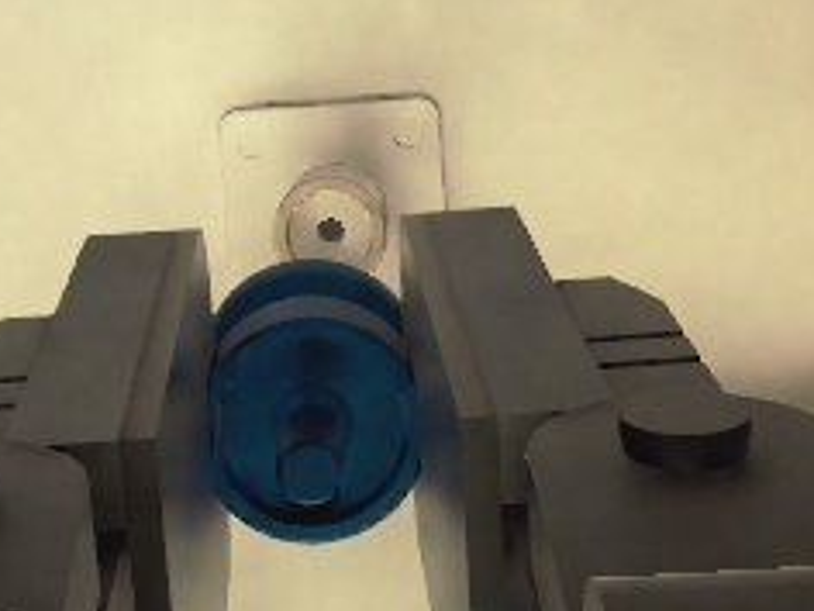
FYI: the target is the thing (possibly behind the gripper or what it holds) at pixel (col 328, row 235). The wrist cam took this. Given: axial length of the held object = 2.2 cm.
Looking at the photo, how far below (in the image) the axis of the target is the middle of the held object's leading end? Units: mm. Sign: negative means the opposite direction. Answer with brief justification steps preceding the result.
Leading end at (312, 361), target at (328, 235)
Gap along the axis ≈ 13.0 mm
Pushed straight on, it lands at (324, 333)
Its miss has a component of 98.1 px down in the image
Scale that way ≈ 14.15 px/mm
Offset = 98.1 / 14.15 = 6.9 mm
So: 6.9
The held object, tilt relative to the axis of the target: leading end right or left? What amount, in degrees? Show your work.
Leading end at (312, 361)
20 mm back along its center line: (313, 460)
If it were straight, that would be at (290, 417)
The difference has a component of 22.6 px right
At about 18.43 px/mm, that's 22.6 / 18.43 = 1.2 mm
Its tail end leans asin(1.2 / 20) = 3° that way, so its leading end points left
So: 3° left
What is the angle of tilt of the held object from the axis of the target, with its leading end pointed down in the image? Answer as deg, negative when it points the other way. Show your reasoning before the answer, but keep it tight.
Leading end at (312, 361)
20 mm back along its center line: (313, 460)
If it were straight, that would be at (290, 417)
The difference has a component of 43.0 px down in the image
At about 18.23 px/mm, that's 43.0 / 18.23 = 2.4 mm
Its tail end leans asin(2.4 / 20) = 7° that way, so its leading end points up in the image
So: -7
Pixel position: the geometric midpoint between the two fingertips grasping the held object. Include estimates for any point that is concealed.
(312, 420)
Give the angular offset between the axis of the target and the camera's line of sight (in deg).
6
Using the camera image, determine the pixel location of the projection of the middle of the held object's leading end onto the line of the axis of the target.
(317, 253)
